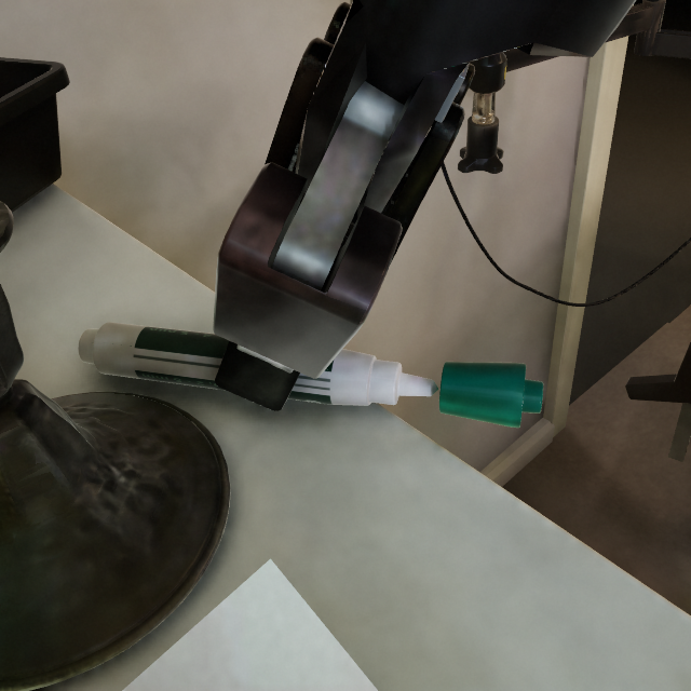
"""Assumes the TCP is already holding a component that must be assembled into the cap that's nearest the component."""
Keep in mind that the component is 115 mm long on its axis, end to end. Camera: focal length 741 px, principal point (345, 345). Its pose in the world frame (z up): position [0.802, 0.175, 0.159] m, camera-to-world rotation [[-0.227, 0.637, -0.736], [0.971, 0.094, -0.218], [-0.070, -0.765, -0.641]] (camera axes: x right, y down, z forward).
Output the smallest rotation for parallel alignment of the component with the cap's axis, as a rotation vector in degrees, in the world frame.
[2, 0, 0]
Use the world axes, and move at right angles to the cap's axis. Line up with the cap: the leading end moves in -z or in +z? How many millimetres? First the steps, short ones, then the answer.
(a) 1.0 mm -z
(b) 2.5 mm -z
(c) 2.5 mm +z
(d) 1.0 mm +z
Move down in the image ≈ -0.6 mm, along [0.69, 0.00, -0.72]
Move away from the camera ≈ -3.0 mm, along [-0.72, 0.00, -0.69]
z: -0.6 × -0.72 + -3.0 × -0.69 = 2.5 mm
Answer: c
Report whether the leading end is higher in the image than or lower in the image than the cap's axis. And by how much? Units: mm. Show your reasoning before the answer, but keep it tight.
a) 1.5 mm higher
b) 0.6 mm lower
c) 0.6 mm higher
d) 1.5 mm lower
Leading end at (438, 388), cap at (442, 387)
Gap along the axis ≈ 1.2 mm
Pushed straight in, it lands at (443, 389)
Its miss has a component of 2.1 px down in the image
Scale that way ≈ 3.41 px/mm
Offset = 2.1 / 3.41 = 0.6 mm
Answer: b
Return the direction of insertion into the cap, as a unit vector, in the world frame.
[0.00, 1.00, 0.00]
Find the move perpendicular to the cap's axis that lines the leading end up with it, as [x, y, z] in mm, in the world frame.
[1.7, 0.0, 2.5]
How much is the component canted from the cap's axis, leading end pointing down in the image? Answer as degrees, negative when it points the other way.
1
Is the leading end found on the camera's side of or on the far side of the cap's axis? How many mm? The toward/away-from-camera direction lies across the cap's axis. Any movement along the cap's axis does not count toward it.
Unclear from this view: probably between 6.0 mm to the camera's side and 9.0 mm to the far side. I'd look again from closer, or from another side.
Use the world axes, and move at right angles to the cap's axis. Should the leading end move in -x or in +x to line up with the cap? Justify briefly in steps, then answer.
Move down in the image ≈ -0.6 mm, along [0.69, 0.00, -0.72]
Move away from the camera ≈ -3.0 mm, along [-0.72, 0.00, -0.69]
x: -0.6 × 0.69 + -3.0 × -0.72 = 1.7 mm
Answer: +x
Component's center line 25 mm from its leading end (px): (356, 378)
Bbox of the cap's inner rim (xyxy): [439, 364, 445, 409]
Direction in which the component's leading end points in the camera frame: [0.97, 0.11, -0.20]
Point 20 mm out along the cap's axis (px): (375, 380)
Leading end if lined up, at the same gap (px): (438, 386)
